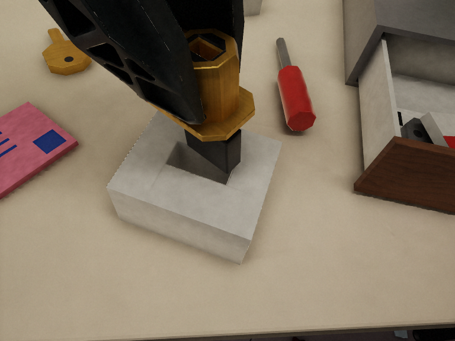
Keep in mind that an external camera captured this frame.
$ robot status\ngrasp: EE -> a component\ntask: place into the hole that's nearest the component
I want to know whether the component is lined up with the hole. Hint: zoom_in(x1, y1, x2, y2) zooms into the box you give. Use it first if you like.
zoom_in(120, 0, 320, 200)
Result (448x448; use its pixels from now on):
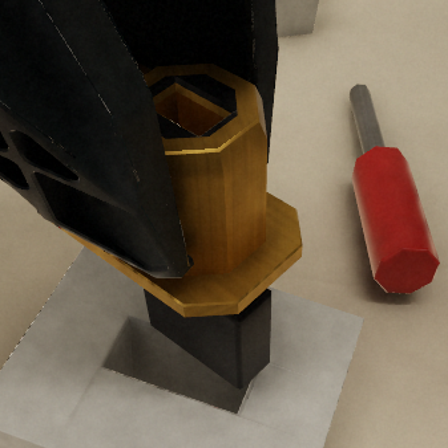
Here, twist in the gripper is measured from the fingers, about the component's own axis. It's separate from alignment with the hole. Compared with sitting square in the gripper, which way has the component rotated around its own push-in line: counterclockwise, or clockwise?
It has rotated clockwise, by 13.9 degrees.
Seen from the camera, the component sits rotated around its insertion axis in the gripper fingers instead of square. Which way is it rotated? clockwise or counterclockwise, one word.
clockwise
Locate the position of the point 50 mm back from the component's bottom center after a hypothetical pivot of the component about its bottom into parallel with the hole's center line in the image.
(231, 144)
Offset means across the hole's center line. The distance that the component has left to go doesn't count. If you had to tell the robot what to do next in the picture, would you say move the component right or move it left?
I'd say move it left.
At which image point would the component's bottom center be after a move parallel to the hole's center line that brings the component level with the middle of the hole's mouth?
(208, 352)
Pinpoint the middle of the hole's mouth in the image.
(182, 364)
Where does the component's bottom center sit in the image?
(209, 343)
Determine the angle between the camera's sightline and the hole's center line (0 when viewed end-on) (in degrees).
34.8 deg
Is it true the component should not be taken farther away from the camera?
Yes
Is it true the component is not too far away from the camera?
No
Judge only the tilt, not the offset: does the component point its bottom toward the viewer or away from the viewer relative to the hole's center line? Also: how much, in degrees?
away, 1.0 deg
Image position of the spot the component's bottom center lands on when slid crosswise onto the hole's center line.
(182, 355)
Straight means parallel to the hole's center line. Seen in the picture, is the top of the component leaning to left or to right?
left
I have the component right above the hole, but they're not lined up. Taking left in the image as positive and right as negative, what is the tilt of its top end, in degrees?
7.0°
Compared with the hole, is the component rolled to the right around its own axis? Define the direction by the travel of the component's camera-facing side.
no
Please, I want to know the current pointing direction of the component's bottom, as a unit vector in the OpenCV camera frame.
[0.02, 0.54, 0.84]
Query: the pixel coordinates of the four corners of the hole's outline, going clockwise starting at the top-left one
(129, 317), (260, 361), (239, 414), (101, 366)
